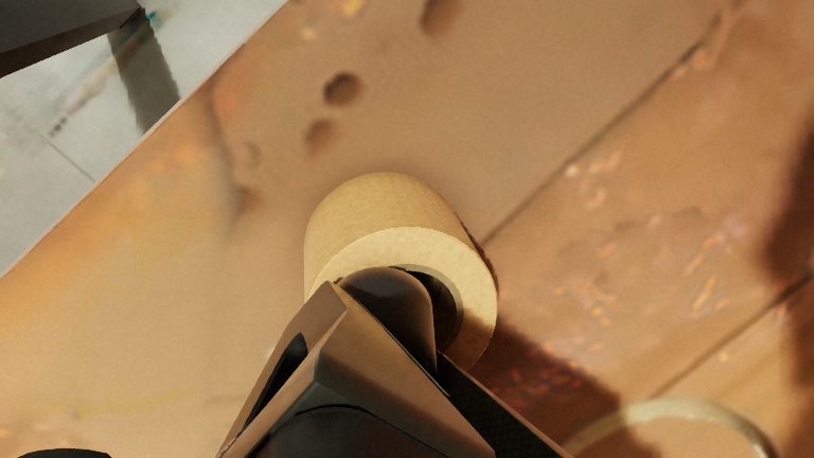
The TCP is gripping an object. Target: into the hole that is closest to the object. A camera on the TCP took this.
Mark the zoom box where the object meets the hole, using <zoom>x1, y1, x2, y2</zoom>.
<zoom>260, 178, 540, 458</zoom>
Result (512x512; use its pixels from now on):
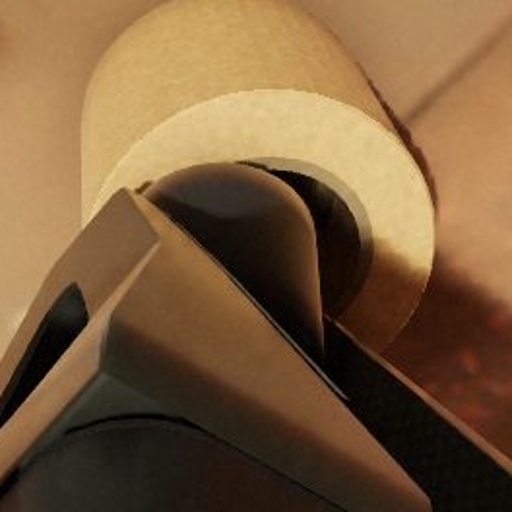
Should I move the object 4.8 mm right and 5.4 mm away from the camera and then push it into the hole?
No. Tilt the object's rear end 7° right and 5° towards the camera, pivoting on its leading end. Then make that move, and push it straight in.
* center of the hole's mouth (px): x=263, y=256
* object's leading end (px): x=217, y=239
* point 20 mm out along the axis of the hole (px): x=290, y=349
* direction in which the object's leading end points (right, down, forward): [-0.05, -0.47, 0.88]
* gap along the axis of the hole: 2.7 mm
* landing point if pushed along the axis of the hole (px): x=214, y=228
